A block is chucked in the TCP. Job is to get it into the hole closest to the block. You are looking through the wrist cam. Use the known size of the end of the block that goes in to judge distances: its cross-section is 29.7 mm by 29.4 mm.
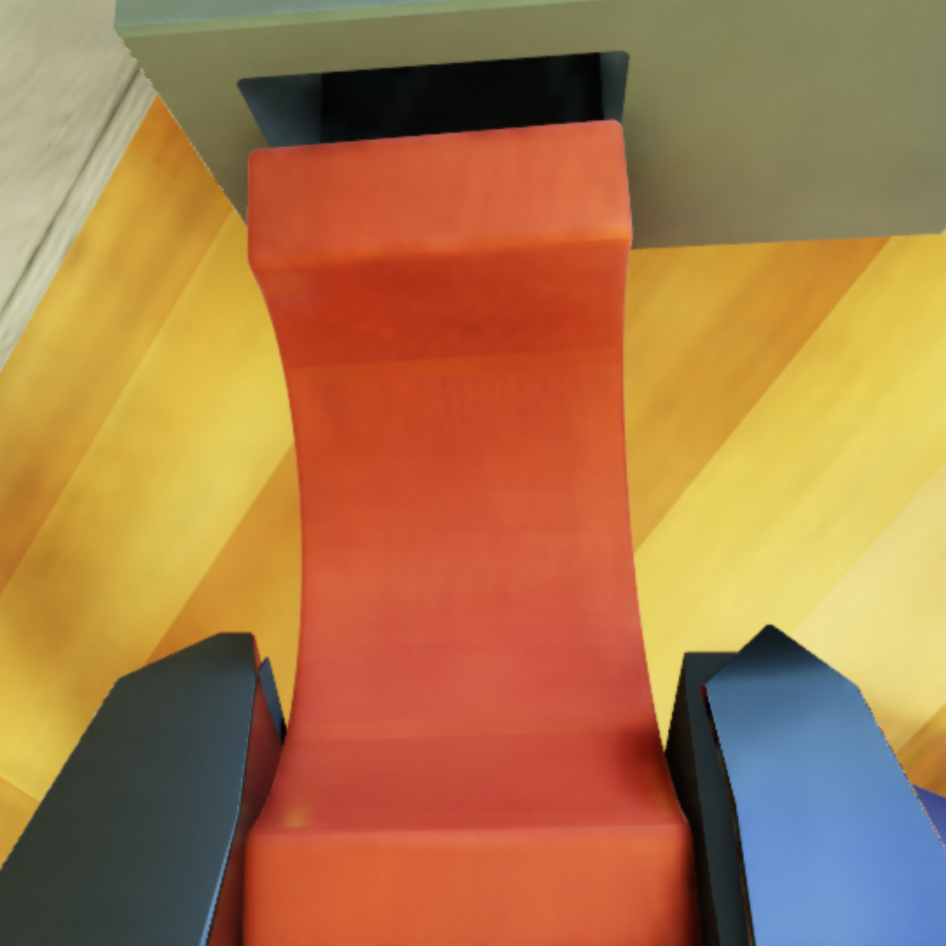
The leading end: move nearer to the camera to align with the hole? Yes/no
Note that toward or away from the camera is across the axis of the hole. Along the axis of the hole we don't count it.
Yes

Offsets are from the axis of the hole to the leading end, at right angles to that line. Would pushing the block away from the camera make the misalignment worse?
Yes

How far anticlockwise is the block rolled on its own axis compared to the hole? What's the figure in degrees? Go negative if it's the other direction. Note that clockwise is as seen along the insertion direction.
-1

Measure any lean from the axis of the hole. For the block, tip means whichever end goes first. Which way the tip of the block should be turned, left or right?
It should be turned to the right.

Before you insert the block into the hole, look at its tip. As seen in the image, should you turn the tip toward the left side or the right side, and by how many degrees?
The right side, 2 degrees
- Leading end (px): x=444, y=209
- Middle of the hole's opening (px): x=447, y=161
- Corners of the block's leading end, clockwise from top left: x=245, y=144, x=622, y=113, x=597, y=258, x=316, y=278
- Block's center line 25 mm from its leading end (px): x=457, y=476
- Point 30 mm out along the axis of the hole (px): x=450, y=488
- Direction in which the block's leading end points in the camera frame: [-0.04, -0.96, 0.27]
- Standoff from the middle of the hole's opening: 3 mm
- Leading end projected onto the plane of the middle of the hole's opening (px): x=444, y=175
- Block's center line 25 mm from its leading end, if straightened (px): x=447, y=476
